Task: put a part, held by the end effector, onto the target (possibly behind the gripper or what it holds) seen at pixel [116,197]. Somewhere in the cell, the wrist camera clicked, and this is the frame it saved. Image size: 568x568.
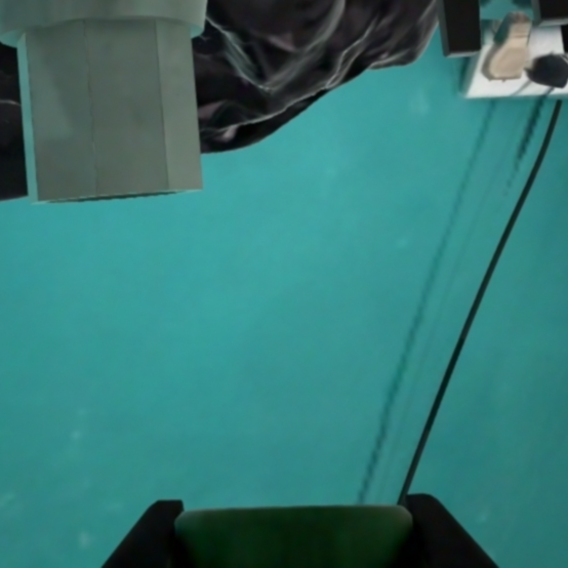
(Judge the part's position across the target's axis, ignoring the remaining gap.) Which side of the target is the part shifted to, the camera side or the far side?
The camera side, 8 mm.

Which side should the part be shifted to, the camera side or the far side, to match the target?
The far side, 8 mm.

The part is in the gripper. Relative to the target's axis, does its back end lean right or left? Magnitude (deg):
5° left

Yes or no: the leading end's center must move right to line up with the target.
No

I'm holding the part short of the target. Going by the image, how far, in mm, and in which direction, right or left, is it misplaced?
15 mm, right

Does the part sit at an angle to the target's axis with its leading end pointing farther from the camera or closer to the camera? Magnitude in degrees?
15° farther

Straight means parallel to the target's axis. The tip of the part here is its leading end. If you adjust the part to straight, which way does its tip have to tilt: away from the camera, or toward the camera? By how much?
Toward the camera, 15 degrees

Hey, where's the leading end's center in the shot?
[292, 507]

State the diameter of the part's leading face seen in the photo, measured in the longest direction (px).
238

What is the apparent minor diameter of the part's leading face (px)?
3

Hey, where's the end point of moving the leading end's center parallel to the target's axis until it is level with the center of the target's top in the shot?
[265, 182]

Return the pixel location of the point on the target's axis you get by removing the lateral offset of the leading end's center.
[139, 501]
